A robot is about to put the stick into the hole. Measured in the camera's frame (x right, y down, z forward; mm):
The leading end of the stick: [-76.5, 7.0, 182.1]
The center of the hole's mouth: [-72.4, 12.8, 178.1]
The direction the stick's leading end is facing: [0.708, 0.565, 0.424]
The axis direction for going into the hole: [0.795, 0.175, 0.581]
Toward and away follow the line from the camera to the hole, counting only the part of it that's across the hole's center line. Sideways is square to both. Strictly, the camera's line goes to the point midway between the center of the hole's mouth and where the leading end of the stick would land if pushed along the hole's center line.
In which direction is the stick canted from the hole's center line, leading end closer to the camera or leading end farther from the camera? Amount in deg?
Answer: Closer, 4.5°

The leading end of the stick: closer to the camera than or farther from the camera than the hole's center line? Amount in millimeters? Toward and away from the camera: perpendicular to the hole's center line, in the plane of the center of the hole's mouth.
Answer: Farther, 5.5 mm

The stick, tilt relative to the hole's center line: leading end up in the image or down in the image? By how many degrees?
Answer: Down, 24.4°

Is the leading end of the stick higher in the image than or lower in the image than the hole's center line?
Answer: Higher
